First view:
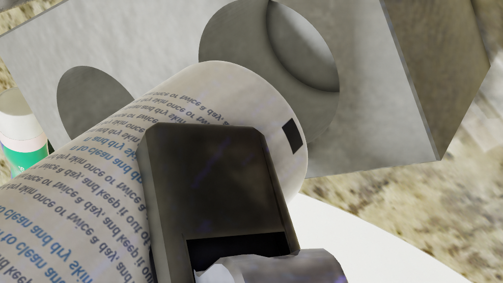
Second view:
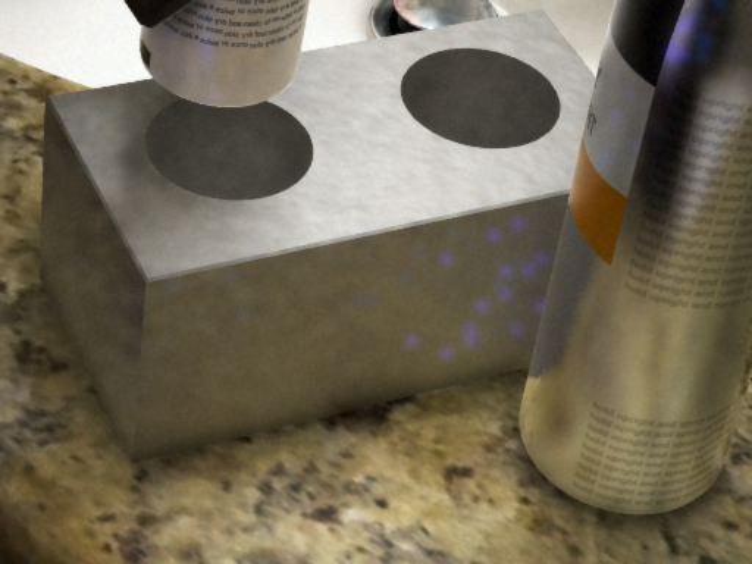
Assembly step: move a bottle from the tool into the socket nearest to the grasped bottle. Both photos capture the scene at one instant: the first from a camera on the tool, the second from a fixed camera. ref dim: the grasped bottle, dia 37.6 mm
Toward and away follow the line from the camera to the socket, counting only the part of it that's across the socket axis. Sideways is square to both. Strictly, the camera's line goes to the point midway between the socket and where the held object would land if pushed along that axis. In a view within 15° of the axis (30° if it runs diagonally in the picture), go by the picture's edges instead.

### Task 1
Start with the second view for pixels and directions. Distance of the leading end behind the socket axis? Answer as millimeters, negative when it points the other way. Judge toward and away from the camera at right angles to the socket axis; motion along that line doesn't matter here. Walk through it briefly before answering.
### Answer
The second view: leading end at (217, 66), socket at (229, 145)
The first view: leading end at (240, 132), socket at (264, 77)
Let g be the gap along the axis, d the offset away from the second view's camera, and s the offset to the right in the second view
s ≈ -4.7 mm
In the second view it looks 18.2 mm out along the axis: 0.78 g + 0.63 d = 18.2
In the first view it looks 6.3 mm across the axis (down is positive): 0.73 d - 0.68 s = 6.3
Solving: g = 19.9 mm, d = 4.3 mm
Answer: 4.3
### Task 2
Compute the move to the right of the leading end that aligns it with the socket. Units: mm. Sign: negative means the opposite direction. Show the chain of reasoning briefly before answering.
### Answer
Leading end at (217, 66), socket at (229, 145)
Gap along the axis ≈ 20.0 mm
Pushed straight in, it lands at (211, 132)
Its miss has a component of 19.7 px to the left
Scale that way ≈ 4.17 px/mm
Offset = 19.7 / 4.17 = 4.7 mm
Answer: 4.7
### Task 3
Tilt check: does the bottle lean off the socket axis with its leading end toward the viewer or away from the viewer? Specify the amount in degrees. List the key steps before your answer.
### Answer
If it were straight, the bottle would be seen about 53° from end-on
It's seen about 55° from end-on
Its tail end leans 55 - 53 = 2° away from the viewer, so its leading end points toward the viewer
Answer: 2° toward
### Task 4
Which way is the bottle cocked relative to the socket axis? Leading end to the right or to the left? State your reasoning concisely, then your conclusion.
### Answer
Leading end at (217, 66)
10 mm back along its center line: (222, 31)
If it were straight, that would be at (220, 31)
The difference has a component of 1.8 px to the right
At about 4.31 px/mm, that's 1.8 / 4.31 = 0.4 mm
Its tail end leans asin(0.4 / 10) = 2° that way, so its leading end points to the left
Answer: left
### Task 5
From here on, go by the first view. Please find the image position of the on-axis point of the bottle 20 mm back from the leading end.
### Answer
(186, 178)
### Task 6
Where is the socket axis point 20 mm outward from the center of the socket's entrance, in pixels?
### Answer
(221, 111)
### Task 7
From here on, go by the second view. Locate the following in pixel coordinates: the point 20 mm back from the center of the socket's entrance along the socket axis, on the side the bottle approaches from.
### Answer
(236, 79)
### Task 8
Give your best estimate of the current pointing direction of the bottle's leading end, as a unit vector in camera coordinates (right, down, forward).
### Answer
[-0.16, 0.75, 0.64]
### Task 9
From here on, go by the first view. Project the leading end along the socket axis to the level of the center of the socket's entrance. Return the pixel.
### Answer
(281, 96)
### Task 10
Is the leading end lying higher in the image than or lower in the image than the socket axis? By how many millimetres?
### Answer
6.4 mm lower
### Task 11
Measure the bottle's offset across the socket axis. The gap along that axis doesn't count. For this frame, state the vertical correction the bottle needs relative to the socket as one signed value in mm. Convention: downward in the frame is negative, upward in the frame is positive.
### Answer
+6.4 mm
